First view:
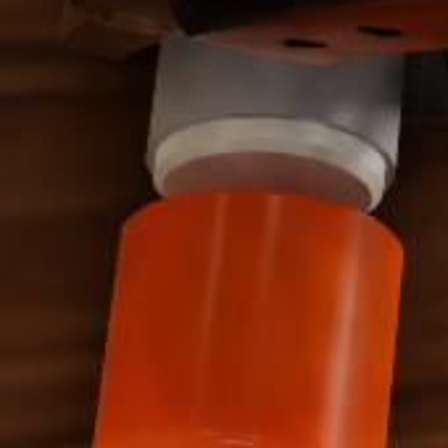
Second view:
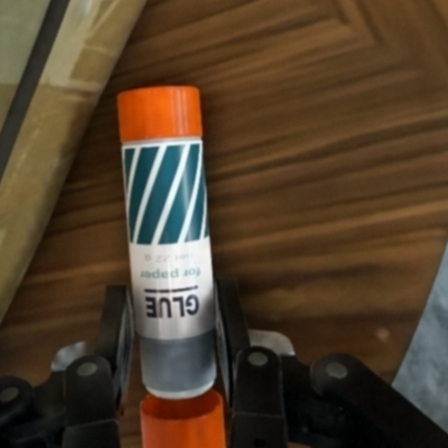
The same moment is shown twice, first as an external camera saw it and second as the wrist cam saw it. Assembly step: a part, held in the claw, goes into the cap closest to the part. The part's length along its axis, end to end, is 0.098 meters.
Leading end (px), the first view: [264, 197]
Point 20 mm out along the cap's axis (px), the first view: [278, 64]
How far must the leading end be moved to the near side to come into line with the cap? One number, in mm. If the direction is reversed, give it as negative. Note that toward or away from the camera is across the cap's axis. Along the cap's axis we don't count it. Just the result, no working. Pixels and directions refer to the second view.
0
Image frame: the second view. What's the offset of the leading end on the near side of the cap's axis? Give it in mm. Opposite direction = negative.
0
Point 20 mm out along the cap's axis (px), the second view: [176, 341]
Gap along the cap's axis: 5 mm
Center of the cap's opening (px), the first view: [258, 244]
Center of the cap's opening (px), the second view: [180, 401]
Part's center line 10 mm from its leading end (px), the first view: [273, 108]
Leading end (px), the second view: [180, 386]
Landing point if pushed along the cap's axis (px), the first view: [259, 244]
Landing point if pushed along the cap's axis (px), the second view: [181, 401]
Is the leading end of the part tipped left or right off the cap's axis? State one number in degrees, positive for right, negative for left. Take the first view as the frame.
0
